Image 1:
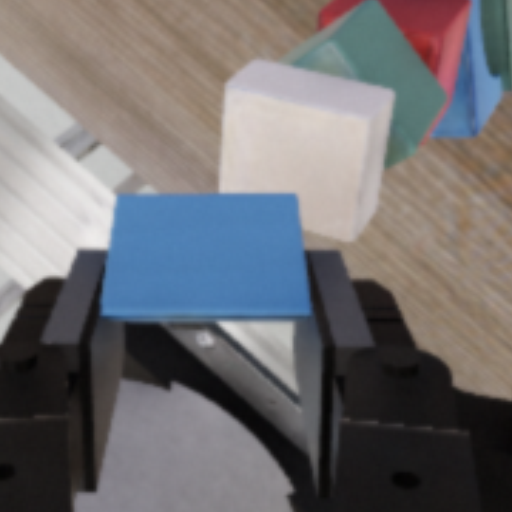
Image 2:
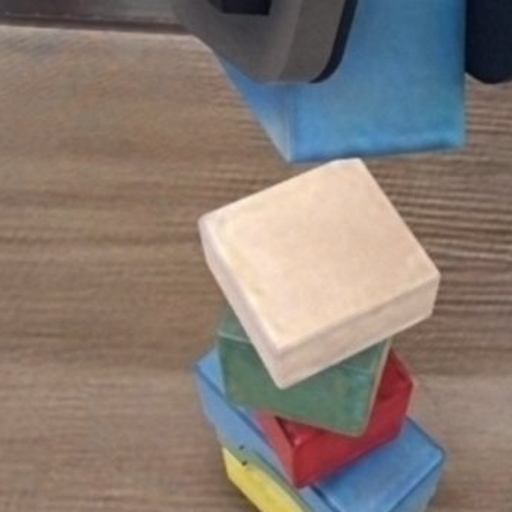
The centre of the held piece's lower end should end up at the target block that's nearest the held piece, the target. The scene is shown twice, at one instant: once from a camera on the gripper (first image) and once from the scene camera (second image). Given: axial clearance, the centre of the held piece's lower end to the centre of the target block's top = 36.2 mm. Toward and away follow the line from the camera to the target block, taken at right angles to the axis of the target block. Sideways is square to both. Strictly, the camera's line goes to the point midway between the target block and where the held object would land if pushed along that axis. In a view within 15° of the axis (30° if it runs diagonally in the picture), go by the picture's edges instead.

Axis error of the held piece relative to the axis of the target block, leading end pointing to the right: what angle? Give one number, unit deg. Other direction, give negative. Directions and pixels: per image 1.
-24
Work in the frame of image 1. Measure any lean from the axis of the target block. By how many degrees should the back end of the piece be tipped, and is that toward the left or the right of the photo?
24°, toward the left.
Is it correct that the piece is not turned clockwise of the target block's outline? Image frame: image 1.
Yes
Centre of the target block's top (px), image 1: (288, 165)
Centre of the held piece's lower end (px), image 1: (208, 256)
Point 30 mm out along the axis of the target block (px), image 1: (223, 239)
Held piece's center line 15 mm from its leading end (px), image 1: (207, 317)
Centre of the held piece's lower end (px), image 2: (322, 73)
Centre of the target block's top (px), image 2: (319, 243)
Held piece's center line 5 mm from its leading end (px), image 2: (340, 41)
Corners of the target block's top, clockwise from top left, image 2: (194, 214), (356, 148), (445, 272), (276, 353)
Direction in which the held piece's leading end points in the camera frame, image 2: [-0.48, 0.54, 0.69]
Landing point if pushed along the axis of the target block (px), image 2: (319, 242)
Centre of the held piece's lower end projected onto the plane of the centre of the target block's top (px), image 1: (289, 164)
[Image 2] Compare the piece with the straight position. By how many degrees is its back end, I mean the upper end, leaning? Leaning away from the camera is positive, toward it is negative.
+10°
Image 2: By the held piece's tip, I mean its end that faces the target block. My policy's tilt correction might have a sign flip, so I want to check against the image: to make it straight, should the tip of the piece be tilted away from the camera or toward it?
The tip should be tilted away from the camera.
